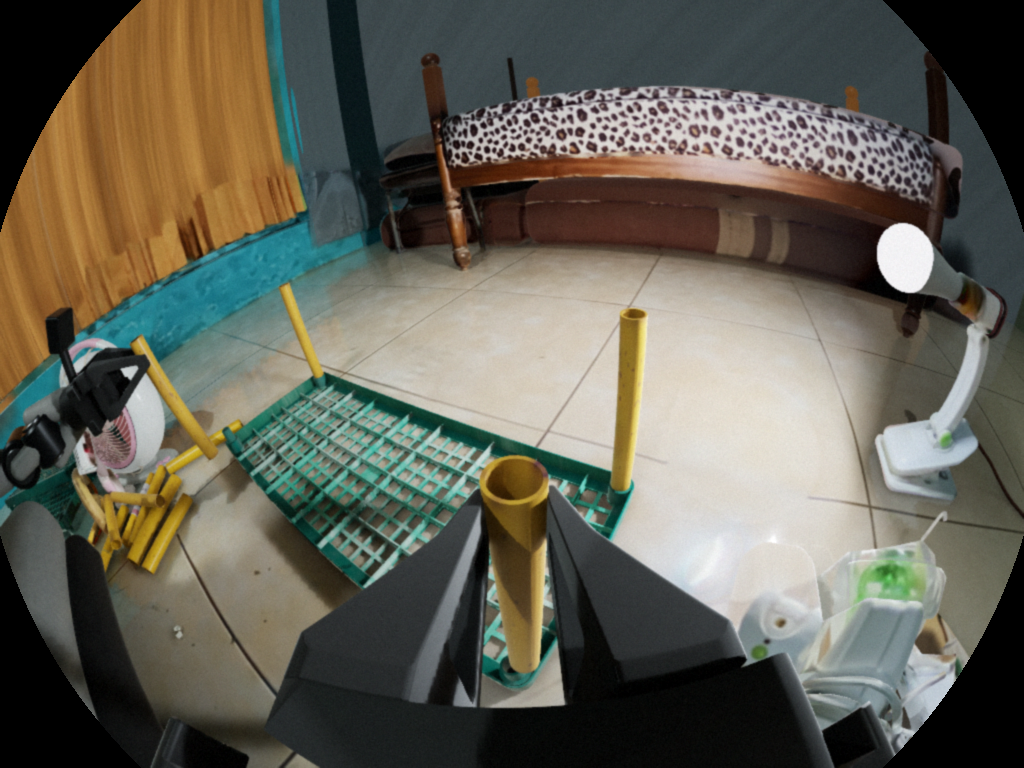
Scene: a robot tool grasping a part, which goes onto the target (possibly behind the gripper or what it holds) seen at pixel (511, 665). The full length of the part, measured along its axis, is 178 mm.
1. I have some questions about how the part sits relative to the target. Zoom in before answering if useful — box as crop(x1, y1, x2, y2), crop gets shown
crop(470, 600, 570, 700)
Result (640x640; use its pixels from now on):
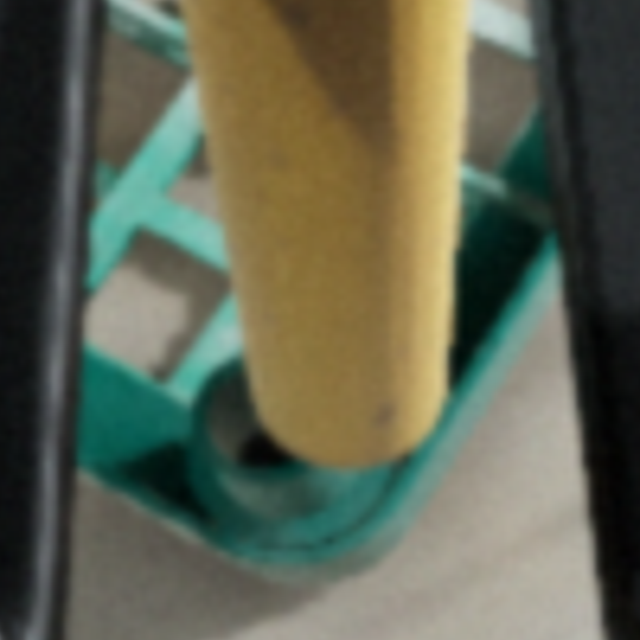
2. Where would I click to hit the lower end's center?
(348, 385)
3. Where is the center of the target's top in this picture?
(264, 416)
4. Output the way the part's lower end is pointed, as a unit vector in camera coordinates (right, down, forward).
[0.04, 0.86, 0.51]
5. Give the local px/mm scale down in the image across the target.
8.6
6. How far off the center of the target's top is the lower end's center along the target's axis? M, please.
Hard to tell when looking along the axis: probably 0.0000 to 0.0240 m. A look from the side would settle it.
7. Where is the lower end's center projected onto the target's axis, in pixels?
(259, 408)
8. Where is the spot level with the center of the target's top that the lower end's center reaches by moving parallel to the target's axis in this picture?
(352, 393)
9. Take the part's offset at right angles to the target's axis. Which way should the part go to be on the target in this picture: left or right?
left
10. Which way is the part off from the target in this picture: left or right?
right
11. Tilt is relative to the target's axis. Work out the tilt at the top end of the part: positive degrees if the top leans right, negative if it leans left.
+5°
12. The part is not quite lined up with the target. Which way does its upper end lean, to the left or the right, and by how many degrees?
To the right, 5°
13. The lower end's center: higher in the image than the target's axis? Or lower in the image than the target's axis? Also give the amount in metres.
Higher, 0.0023 m
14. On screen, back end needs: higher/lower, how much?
Lower, 3°
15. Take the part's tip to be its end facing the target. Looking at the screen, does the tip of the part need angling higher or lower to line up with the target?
Higher
